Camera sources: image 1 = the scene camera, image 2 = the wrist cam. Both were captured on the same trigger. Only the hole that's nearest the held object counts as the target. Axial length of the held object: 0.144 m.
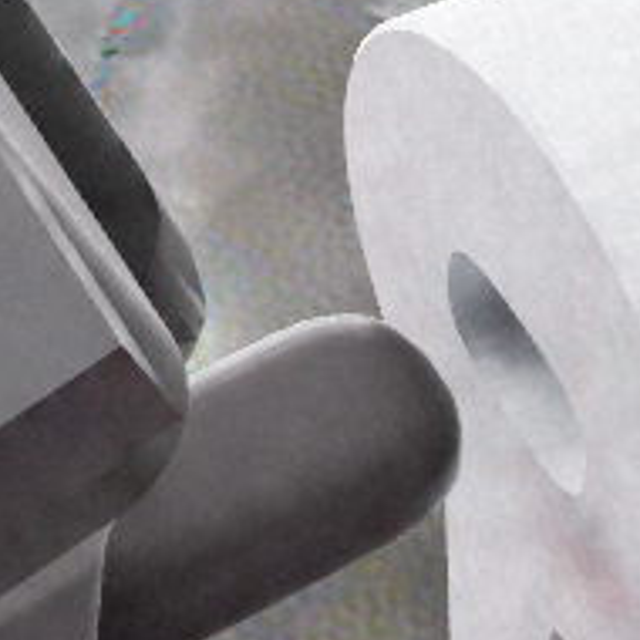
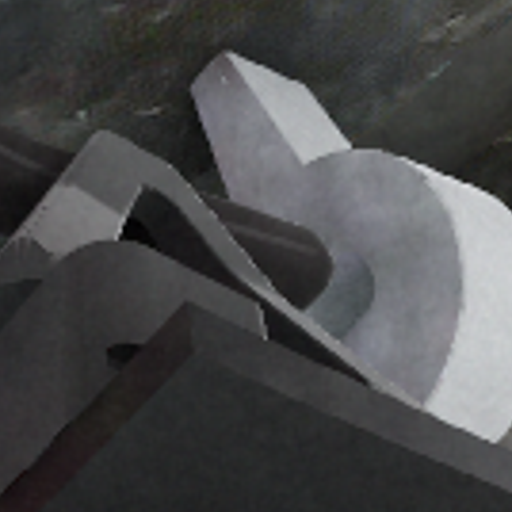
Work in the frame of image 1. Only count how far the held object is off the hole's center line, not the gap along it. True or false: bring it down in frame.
True
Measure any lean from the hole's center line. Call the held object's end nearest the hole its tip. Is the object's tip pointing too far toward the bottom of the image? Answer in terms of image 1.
No
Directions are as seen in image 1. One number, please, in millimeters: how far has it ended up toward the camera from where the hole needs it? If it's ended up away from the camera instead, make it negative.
-2.3 mm
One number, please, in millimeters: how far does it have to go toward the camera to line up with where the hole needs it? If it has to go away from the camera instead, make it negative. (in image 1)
+2.3 mm
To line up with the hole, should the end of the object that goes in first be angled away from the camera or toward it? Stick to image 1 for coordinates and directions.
away
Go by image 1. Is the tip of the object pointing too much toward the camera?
Yes
